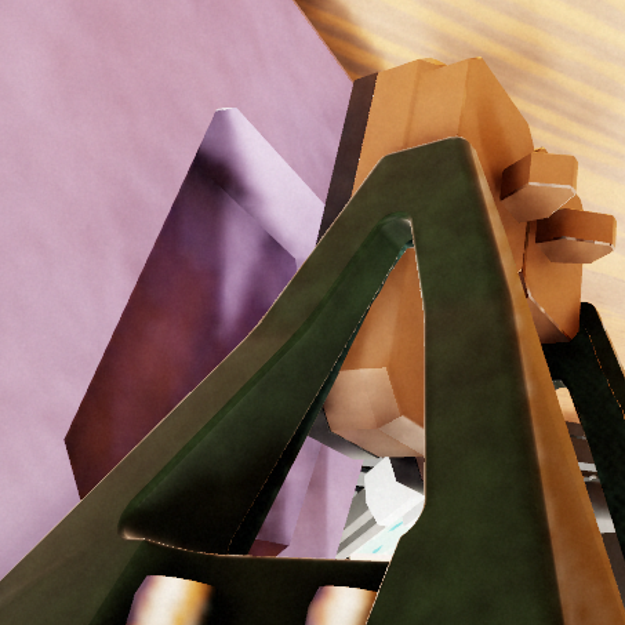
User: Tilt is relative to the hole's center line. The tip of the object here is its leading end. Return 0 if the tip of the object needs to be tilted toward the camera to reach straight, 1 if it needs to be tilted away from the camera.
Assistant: 0

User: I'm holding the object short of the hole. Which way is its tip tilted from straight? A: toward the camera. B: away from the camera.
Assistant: B

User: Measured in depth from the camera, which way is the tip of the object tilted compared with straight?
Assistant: Away from the camera

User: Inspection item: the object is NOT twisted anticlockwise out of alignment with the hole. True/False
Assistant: False

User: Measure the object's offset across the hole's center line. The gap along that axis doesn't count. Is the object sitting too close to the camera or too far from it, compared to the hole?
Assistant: Too far

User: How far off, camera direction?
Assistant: 13 mm too far from the camera.

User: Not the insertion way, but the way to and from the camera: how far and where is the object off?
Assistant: 13 mm too far from the camera

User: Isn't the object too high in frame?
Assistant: Yes

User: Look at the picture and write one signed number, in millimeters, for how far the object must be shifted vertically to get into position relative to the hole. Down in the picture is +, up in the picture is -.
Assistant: +9 mm

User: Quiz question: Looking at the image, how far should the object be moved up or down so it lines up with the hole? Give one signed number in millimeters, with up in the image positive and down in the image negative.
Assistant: -9 mm

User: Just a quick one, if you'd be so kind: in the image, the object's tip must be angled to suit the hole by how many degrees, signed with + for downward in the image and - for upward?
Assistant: -7°
